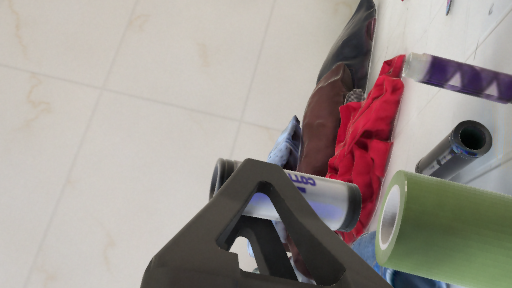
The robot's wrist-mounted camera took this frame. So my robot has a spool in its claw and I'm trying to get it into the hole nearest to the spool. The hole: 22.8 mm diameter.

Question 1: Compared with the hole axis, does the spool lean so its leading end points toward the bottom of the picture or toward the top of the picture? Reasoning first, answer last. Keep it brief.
Leading end at [350, 207]
50 mm back along its center line: [231, 185]
If it were straight, that would be at [232, 178]
The difference has a component of 6.8 px toward the bottom of the picture
At about 2.51 px/mm, that's 6.8 / 2.51 = 2.7 mm
Its back end leans asin(2.7 / 50) = 3° that way, so its leading end points toward the top of the picture
Answer: Up

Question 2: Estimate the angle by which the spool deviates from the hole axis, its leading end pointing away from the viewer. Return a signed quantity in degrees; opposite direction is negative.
17

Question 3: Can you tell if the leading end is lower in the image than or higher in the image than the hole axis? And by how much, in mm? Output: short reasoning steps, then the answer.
Leading end at [350, 207], hole at [389, 216]
Gap along the axis ≈ 15.8 mm
Pushed straight in, it lands at [389, 217]
Its miss has a component of 0.5 px toward the bottom of the picture
Scale that way ≈ 2.48 px/mm
Offset = 0.5 / 2.48 = 0.2 mm
Answer: Lower, 0.2 mm
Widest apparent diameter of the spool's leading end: 49 px
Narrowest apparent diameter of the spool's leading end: 21 px
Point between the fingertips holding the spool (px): [254, 183]
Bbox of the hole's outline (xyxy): [380, 189, 398, 244]
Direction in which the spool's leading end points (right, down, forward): [0.96, 0.20, 0.21]
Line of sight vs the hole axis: 77°
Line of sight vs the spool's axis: 65°
